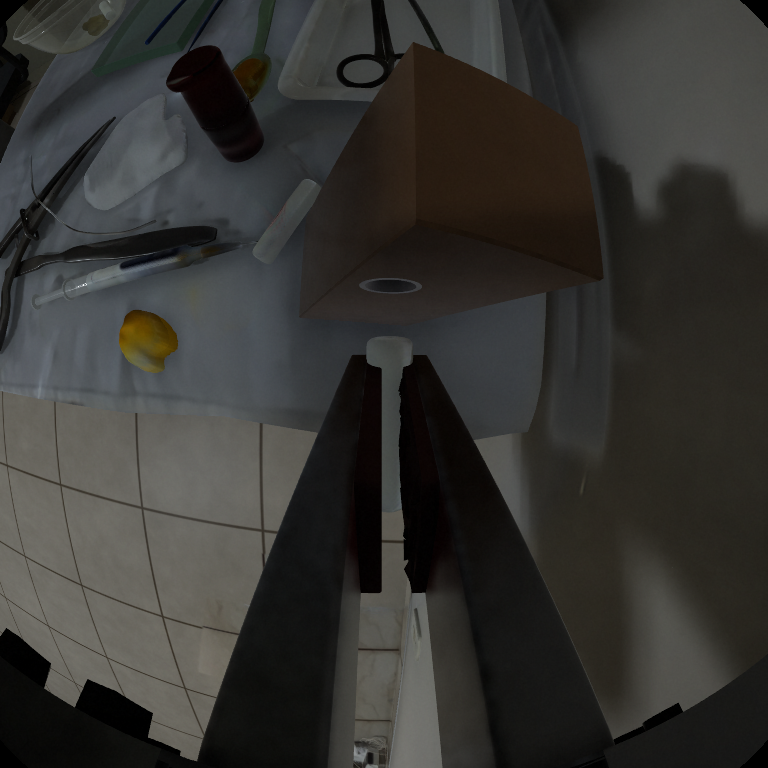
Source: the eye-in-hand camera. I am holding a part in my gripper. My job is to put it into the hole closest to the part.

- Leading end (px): (389, 337)
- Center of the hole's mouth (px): (390, 286)
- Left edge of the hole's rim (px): (364, 285)
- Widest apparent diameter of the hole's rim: 52 px
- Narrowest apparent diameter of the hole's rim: 13 px
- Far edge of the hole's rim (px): (390, 292)
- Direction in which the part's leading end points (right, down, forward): [0.00, -0.97, -0.23]
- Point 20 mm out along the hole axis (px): (388, 378)
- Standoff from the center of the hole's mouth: 11 mm
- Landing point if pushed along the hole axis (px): (391, 284)
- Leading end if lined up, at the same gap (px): (389, 338)
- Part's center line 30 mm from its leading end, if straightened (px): (386, 479)
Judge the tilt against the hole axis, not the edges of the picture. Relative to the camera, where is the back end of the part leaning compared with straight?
Away from the camera
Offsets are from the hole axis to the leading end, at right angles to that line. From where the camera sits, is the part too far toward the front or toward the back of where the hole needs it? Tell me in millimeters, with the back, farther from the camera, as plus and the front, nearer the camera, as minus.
-2 mm
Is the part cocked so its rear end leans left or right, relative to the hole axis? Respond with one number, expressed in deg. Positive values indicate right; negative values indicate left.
1
